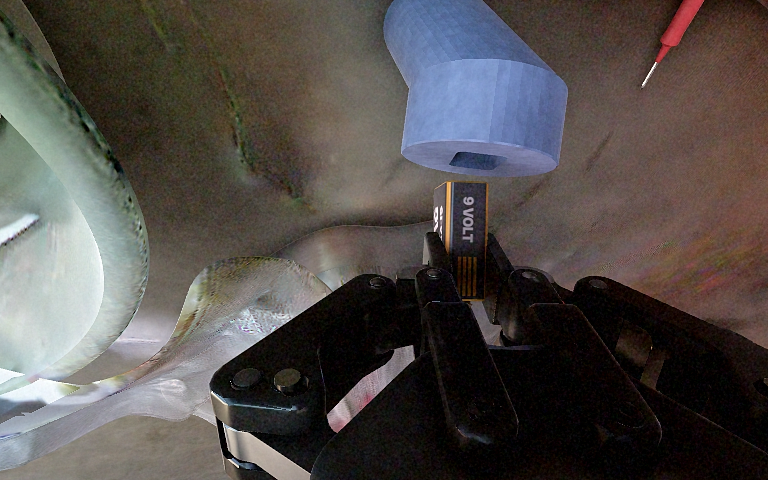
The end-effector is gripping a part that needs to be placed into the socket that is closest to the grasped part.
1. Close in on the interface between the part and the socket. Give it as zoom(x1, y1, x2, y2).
zoom(360, 90, 600, 330)
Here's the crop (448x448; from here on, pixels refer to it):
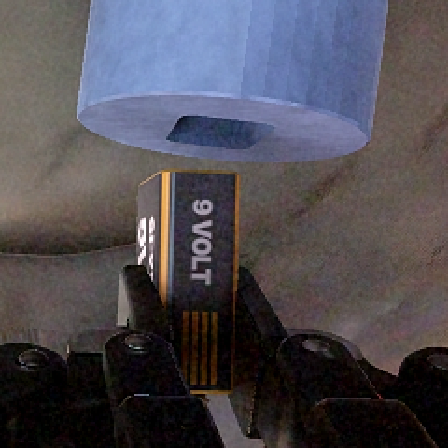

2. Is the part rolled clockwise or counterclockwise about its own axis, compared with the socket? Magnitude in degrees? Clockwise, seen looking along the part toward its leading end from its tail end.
Clockwise, 7 degrees

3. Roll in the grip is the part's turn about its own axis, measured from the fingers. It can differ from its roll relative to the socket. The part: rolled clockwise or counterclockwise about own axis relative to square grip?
Clockwise

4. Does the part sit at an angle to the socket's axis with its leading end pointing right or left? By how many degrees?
Left, 6 degrees

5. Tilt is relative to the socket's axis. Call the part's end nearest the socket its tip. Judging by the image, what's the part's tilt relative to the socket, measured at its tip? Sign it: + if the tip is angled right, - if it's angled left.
-6°

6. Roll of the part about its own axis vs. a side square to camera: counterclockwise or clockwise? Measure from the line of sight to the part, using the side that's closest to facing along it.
Clockwise
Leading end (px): (186, 178)
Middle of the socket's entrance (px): (216, 133)
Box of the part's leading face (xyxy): [135, 167, 244, 187]
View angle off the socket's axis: 78 degrees
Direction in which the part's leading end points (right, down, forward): [0.03, -1.00, 0.01]

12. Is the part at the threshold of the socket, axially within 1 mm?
No
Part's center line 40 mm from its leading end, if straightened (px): (162, 360)
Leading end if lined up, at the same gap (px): (211, 178)
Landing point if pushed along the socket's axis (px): (191, 135)
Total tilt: 6 degrees
